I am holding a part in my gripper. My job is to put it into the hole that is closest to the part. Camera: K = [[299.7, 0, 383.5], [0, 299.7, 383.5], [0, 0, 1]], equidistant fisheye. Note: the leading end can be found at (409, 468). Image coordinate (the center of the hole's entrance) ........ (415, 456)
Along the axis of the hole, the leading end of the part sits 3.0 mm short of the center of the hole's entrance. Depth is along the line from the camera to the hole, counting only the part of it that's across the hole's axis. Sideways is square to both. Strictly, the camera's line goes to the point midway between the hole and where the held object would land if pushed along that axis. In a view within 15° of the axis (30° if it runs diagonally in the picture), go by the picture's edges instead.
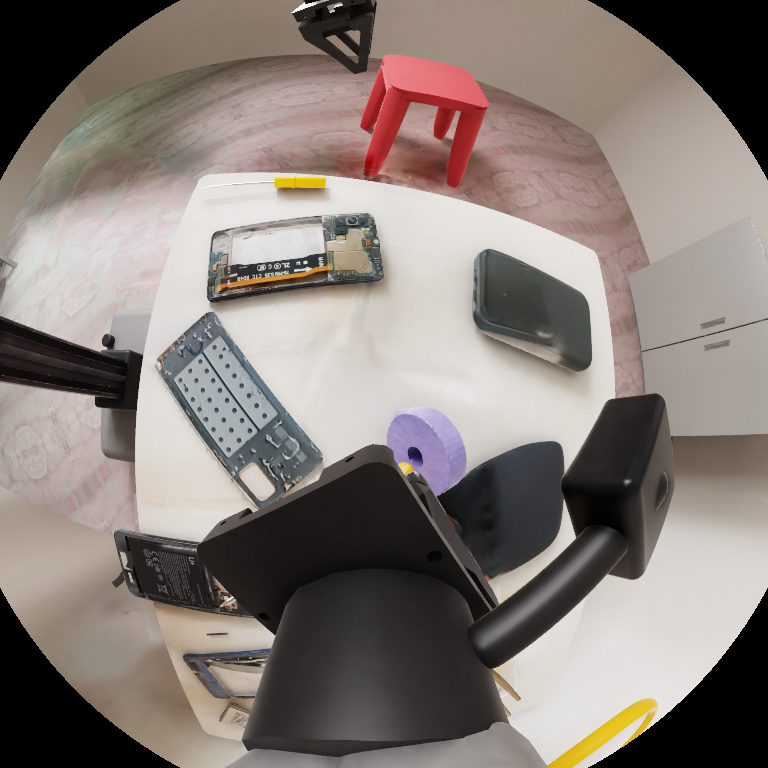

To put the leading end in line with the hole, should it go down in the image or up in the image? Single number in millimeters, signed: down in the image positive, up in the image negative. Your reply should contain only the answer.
-4.8
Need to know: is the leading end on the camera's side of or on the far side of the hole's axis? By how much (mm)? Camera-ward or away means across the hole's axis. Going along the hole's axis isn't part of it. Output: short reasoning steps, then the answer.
Leading end at (409, 468), hole at (415, 456)
Gap along the axis ≈ 3.0 mm
Pushed straight in, it lands at (413, 466)
Its miss has a component of 5.8 px away from the camera
Scale that way ≈ 0.97 px/mm
Offset = 5.8 / 0.97 = 6.0 mm
Answer: 6.0 mm to the far side
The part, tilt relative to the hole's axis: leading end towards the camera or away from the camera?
towards
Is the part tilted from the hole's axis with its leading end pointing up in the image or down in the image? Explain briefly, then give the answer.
Leading end at (409, 468)
50 mm back along its center line: (346, 519)
If it were straight, that would be at (339, 501)
The difference has a component of 19.9 px down in the image
At about 1.83 px/mm, that's 19.9 / 1.83 = 10.9 mm
Its tail end leans asin(10.9 / 50) = 13° that way, so its leading end points up in the image
Answer: up
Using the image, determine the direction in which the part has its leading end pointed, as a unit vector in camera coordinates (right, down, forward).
[0.73, -0.47, 0.50]
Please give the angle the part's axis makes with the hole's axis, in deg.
16
